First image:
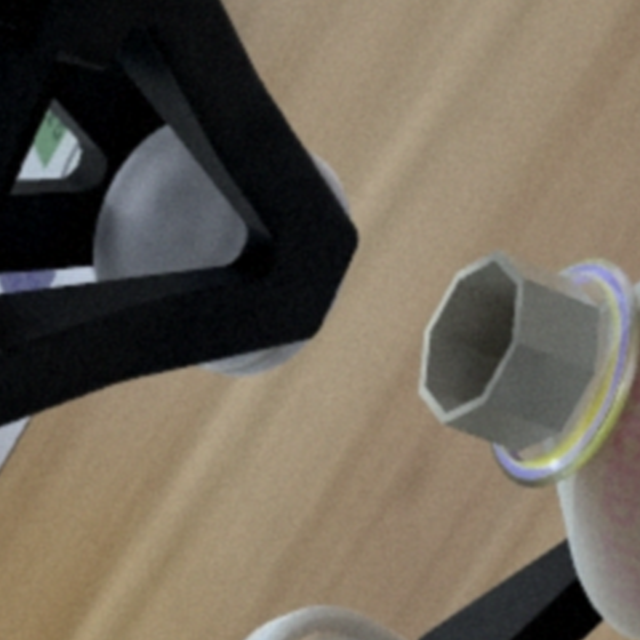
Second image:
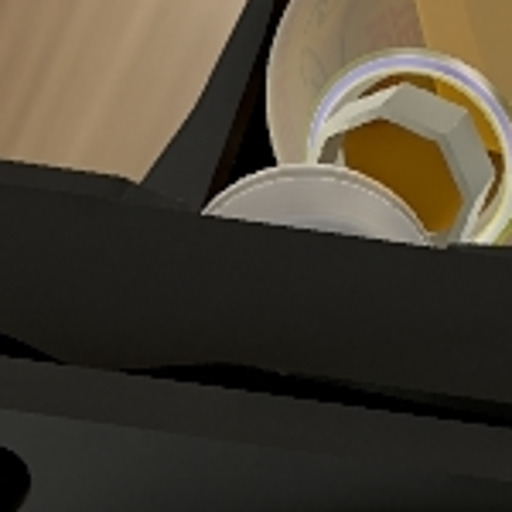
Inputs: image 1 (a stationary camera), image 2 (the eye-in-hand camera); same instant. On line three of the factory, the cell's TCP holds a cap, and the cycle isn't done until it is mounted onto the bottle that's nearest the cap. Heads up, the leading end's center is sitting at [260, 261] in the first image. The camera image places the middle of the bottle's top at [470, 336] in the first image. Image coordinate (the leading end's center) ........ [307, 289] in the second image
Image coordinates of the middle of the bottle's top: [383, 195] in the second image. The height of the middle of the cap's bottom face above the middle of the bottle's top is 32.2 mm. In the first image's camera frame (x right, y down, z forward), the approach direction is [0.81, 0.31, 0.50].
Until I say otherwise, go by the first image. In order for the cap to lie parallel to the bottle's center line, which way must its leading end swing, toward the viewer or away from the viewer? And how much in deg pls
Toward, 18 degrees
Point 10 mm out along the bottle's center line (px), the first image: [407, 312]
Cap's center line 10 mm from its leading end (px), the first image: [205, 238]
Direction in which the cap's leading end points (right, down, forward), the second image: [0.03, -0.21, 0.98]
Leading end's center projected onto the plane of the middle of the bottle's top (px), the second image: [385, 201]
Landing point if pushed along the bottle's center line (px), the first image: [469, 342]
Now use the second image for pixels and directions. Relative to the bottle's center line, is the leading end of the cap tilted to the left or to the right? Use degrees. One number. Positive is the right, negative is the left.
-18
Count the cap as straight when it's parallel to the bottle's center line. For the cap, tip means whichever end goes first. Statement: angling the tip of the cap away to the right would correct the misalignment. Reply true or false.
true
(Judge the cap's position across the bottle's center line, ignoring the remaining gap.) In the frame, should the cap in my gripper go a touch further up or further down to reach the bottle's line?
up
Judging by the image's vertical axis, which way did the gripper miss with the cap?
Down
